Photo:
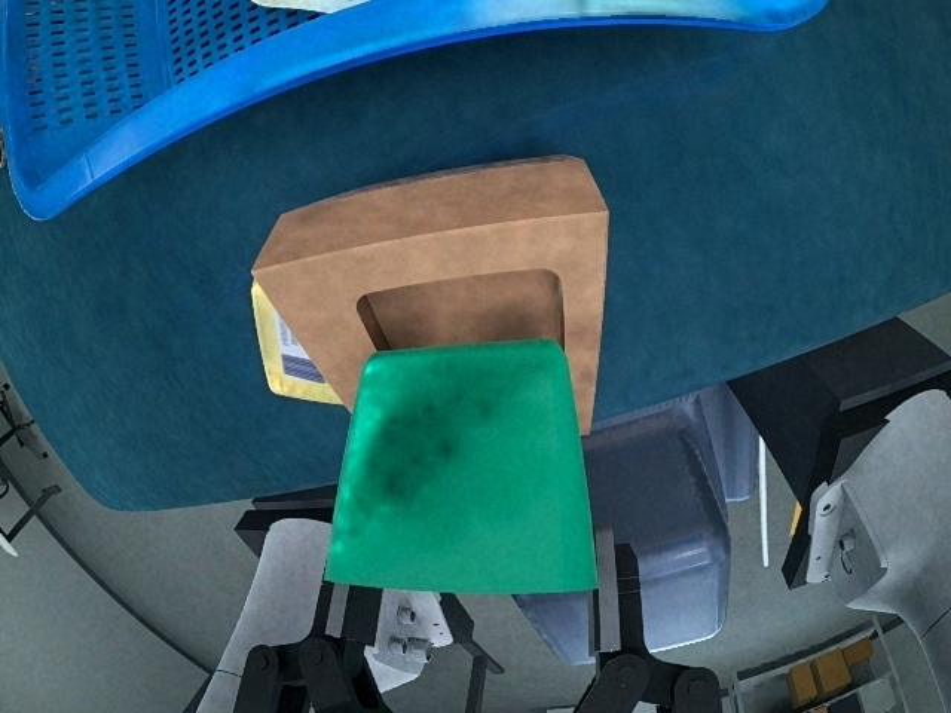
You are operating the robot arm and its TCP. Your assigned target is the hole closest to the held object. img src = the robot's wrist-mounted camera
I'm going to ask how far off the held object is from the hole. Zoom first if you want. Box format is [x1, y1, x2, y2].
[200, 210, 650, 660]
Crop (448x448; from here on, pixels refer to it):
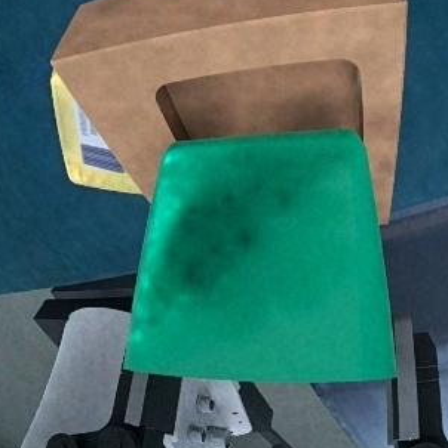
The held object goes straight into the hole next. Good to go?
No. Tilt the held object's back end 9° to the near side, pivoting on its leading end. Shift the held object 0.001 m left and 0.008 m to the near side. Then slide it straight in.
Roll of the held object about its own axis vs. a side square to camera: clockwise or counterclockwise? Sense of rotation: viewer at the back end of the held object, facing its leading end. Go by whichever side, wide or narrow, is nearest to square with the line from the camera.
counterclockwise
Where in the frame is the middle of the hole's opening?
[273, 152]
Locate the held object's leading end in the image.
[277, 182]
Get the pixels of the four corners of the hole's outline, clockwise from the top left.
[146, 85], [362, 54], [363, 199], [217, 214]
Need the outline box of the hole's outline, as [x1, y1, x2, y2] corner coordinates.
[146, 54, 363, 214]
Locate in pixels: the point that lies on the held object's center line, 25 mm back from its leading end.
[277, 252]
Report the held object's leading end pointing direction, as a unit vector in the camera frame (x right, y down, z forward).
[0.01, -0.87, 0.49]
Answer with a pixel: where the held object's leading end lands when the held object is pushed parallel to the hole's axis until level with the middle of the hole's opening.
[277, 166]
